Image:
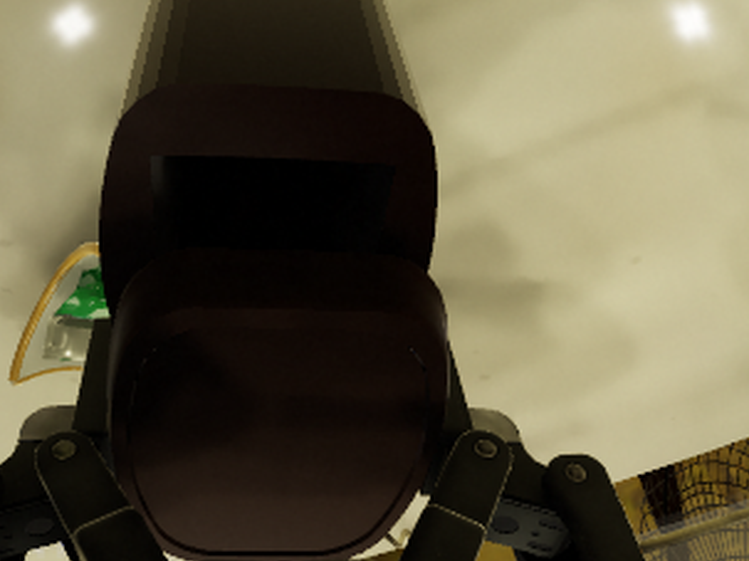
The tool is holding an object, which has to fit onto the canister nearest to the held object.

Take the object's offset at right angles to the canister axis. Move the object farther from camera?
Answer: No
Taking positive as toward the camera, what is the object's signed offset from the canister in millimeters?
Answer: -28.8 mm
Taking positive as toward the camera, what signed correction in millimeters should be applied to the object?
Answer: +28.8 mm
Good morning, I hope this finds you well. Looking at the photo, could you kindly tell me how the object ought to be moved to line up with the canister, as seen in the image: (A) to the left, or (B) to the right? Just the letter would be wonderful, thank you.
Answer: A
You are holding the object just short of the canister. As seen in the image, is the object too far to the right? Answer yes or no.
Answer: Yes
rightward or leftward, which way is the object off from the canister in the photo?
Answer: rightward
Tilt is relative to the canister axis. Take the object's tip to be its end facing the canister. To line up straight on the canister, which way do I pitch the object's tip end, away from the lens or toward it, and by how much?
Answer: Toward the lens, 3°
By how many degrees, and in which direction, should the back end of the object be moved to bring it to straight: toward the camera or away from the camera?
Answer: 3°, away from the camera
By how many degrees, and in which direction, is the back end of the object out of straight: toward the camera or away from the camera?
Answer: 3°, toward the camera
